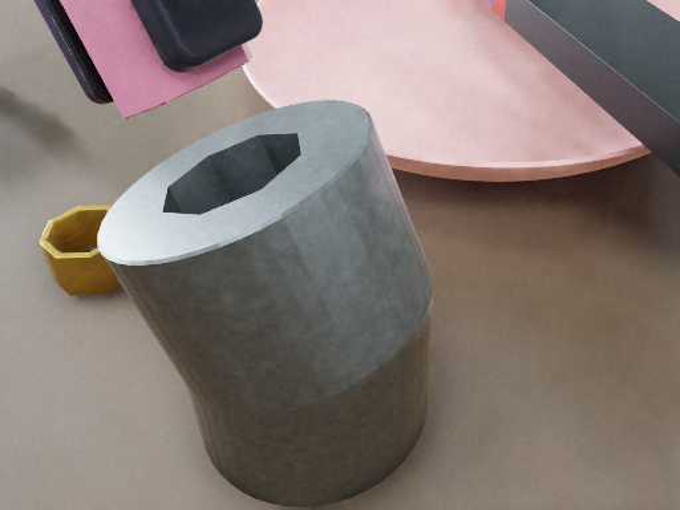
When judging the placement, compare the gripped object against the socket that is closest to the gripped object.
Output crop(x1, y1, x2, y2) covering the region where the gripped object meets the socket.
crop(80, 0, 350, 270)
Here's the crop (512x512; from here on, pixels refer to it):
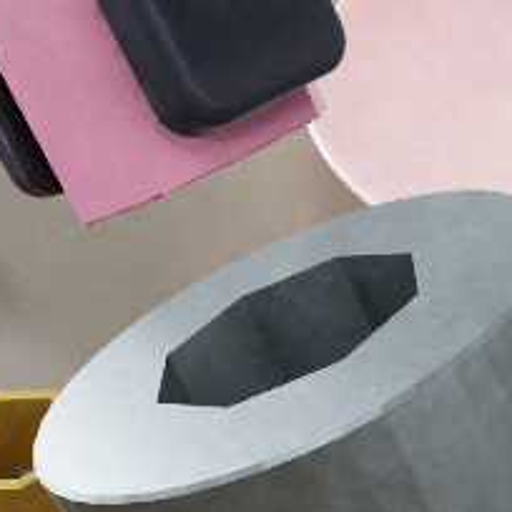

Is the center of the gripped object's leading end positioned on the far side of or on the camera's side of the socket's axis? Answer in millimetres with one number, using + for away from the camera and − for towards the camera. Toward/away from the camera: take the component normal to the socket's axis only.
3.2

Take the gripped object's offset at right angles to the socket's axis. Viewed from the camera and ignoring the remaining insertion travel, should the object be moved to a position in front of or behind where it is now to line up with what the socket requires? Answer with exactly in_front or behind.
in_front

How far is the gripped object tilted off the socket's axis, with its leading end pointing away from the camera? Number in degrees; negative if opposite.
-10

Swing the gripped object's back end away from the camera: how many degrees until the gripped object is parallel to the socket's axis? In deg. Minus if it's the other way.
-10

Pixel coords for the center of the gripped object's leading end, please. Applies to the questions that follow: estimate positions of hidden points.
(208, 165)

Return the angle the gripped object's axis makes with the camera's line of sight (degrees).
87

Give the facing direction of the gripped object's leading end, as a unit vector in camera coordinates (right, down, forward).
[0.40, 0.86, 0.32]

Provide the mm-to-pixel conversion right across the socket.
8.8

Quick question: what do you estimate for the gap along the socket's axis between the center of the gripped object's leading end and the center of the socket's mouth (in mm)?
19.3

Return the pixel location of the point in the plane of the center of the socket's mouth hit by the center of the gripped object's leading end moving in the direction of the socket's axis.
(285, 316)
